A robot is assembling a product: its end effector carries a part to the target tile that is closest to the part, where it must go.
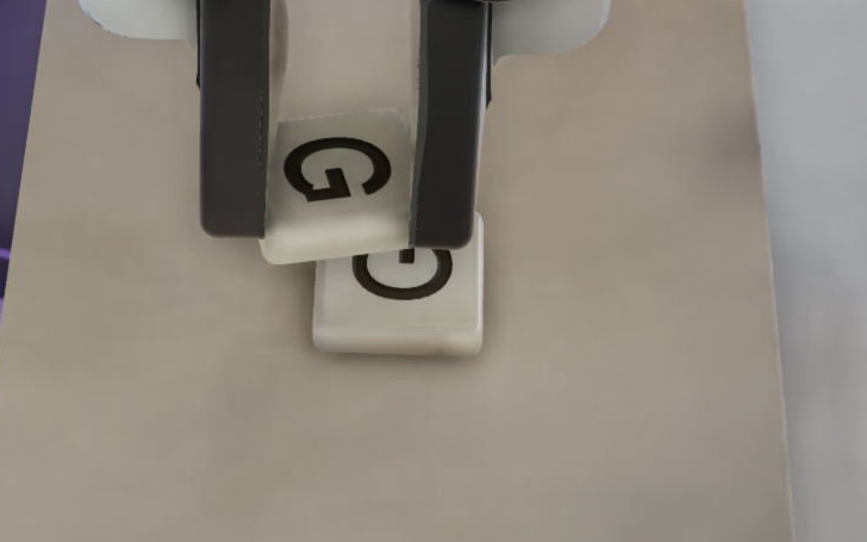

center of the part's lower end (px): (333, 200)
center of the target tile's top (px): (399, 267)
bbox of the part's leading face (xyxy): [232, 137, 439, 268]
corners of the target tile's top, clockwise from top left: (319, 200), (484, 205), (483, 337), (311, 331)
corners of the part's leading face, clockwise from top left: (232, 157), (398, 137), (439, 246), (266, 268)
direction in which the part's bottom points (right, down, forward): [0.01, 0.79, 0.62]

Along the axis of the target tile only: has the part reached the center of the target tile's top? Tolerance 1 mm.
no
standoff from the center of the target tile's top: 14.7 mm
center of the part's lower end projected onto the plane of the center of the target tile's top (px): (334, 283)

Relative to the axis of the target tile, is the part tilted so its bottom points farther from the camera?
no

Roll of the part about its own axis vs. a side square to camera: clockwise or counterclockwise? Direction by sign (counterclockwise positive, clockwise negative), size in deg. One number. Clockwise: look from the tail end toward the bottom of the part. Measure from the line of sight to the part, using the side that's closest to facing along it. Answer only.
14

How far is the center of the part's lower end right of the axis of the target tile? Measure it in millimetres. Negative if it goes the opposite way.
-7.5

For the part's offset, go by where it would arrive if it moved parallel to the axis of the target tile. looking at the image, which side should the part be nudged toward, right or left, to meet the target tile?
right

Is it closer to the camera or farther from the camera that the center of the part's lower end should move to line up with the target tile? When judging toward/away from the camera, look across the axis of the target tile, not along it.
farther

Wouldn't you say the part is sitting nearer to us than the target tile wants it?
Yes

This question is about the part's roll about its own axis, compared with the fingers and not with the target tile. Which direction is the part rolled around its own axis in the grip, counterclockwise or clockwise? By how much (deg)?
14 degrees counterclockwise

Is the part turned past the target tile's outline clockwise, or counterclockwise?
counterclockwise

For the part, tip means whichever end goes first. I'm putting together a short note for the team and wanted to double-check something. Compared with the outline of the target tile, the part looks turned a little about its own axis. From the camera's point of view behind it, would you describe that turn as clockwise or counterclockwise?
Counterclockwise
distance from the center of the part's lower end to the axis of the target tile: 7.9 mm
